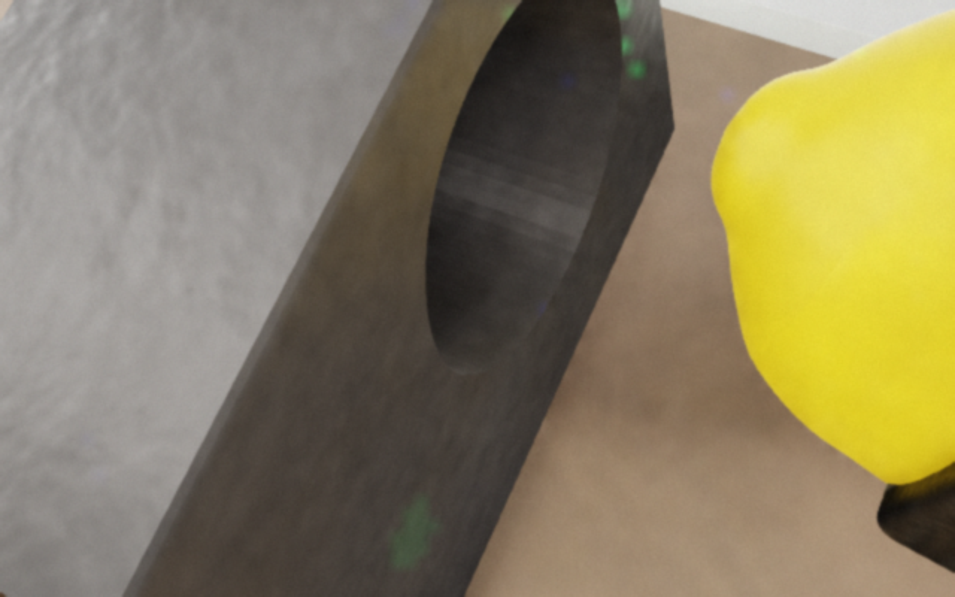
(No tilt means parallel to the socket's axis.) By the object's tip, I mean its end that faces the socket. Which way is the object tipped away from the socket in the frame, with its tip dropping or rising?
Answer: rising
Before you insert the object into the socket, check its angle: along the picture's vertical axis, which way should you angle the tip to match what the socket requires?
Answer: Down
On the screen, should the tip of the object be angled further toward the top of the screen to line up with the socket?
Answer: No
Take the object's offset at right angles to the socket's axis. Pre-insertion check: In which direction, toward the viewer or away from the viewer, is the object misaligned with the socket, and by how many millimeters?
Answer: Toward the viewer, 6 mm
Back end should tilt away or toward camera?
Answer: toward
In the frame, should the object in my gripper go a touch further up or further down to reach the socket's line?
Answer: down
